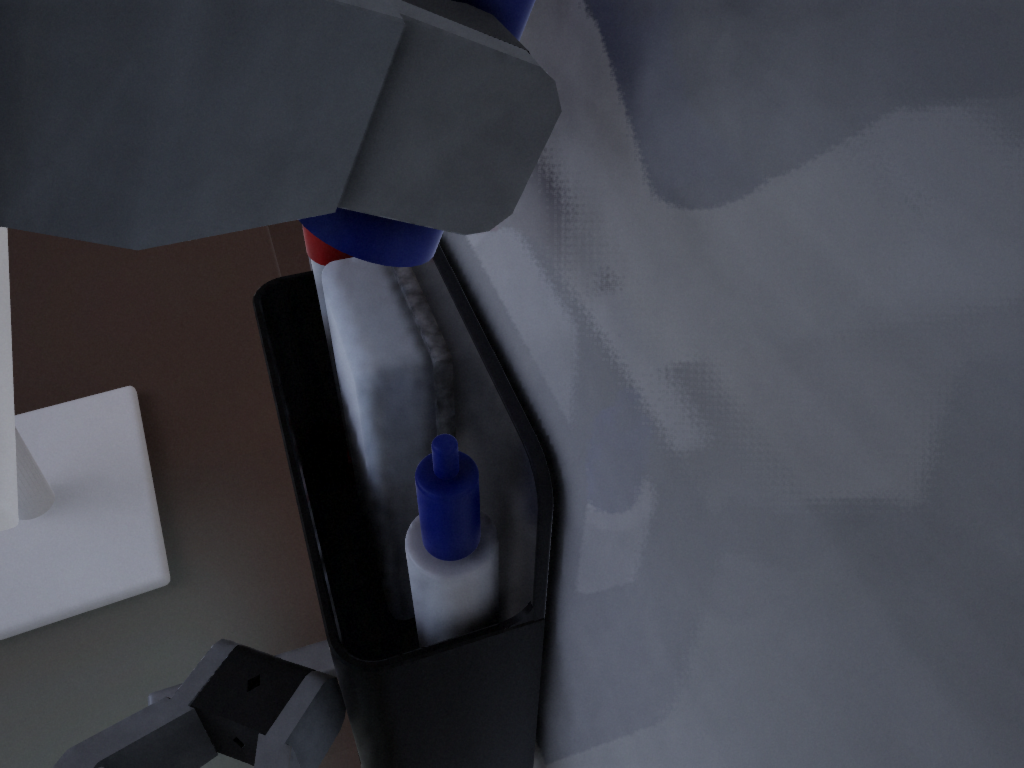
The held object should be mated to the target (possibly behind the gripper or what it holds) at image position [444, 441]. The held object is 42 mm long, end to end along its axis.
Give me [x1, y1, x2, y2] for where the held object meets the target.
[110, 60, 610, 560]
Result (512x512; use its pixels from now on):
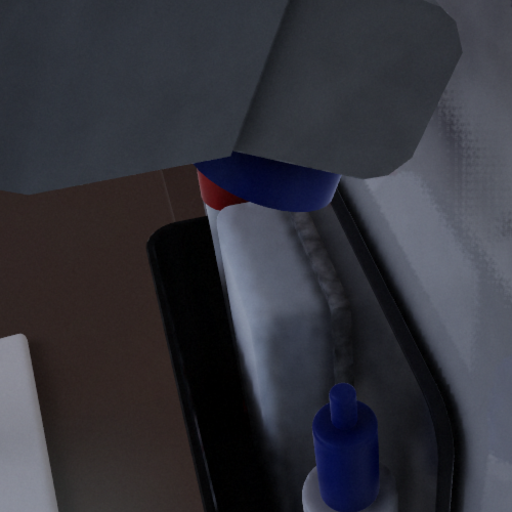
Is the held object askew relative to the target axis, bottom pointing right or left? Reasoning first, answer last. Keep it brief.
Bottom at (261, 167)
10 mm back along its center line: (288, 94)
If it were straight, that would be at (252, 94)
The difference has a component of 35.2 px right
At about 8.67 px/mm, that's 35.2 / 8.67 = 4.1 mm
Its top leans asin(4.1 / 10) = 24° that way, so its bottom points left
Answer: Left
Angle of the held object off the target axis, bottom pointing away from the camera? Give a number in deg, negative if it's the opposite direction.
-6
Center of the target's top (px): (342, 390)
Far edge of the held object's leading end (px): (257, 132)
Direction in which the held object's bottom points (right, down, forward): [-0.40, 0.75, 0.53]
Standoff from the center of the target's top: 43.1 mm
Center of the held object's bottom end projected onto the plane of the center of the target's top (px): (289, 396)
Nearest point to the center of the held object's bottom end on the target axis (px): (329, 162)
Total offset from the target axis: 8.4 mm
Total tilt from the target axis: 25°
